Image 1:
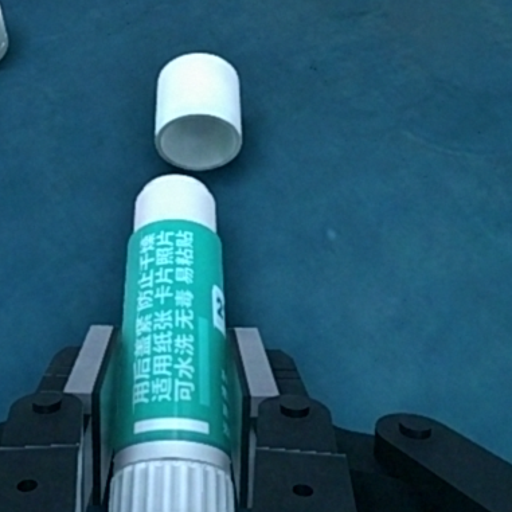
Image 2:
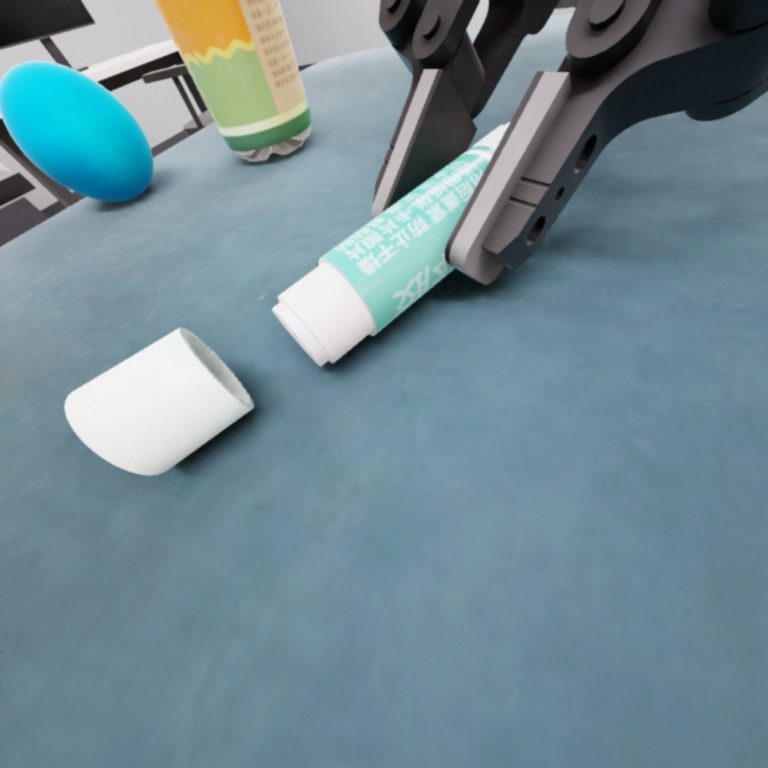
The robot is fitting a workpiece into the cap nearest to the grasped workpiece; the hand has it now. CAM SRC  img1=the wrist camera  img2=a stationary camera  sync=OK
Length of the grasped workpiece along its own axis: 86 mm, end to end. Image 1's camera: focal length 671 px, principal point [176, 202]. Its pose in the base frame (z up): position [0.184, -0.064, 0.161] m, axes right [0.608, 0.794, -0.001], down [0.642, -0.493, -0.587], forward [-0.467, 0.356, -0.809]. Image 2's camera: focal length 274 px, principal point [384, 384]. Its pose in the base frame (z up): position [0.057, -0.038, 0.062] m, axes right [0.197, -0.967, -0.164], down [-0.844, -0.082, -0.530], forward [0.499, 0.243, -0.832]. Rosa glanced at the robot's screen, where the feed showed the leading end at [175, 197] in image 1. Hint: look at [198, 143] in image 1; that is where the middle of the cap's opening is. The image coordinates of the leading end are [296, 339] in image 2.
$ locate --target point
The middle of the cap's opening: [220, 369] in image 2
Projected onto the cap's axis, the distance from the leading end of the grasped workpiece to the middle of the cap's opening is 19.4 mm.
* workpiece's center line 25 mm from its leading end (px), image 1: [174, 273]
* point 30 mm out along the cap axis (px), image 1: [198, 229]
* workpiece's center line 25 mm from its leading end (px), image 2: [368, 282]
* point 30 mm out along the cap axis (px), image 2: [317, 305]
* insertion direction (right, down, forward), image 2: [-0.76, 0.61, -0.24]
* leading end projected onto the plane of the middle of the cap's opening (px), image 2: [230, 384]
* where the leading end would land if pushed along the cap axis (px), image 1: [176, 144]
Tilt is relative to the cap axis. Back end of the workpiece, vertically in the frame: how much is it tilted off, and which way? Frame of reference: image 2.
4°, up
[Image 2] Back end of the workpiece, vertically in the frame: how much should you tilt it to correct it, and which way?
4°, down
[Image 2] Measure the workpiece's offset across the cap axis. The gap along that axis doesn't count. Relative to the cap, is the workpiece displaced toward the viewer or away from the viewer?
Toward the viewer
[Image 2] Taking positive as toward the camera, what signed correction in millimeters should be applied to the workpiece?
-5 mm
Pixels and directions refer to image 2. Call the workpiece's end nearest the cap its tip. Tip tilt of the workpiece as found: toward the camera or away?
As found, the tip is tilted 2° away from the camera.
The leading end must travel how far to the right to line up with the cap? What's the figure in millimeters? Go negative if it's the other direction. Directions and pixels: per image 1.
6
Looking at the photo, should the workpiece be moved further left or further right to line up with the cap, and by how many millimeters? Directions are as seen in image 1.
Further right, 6 mm
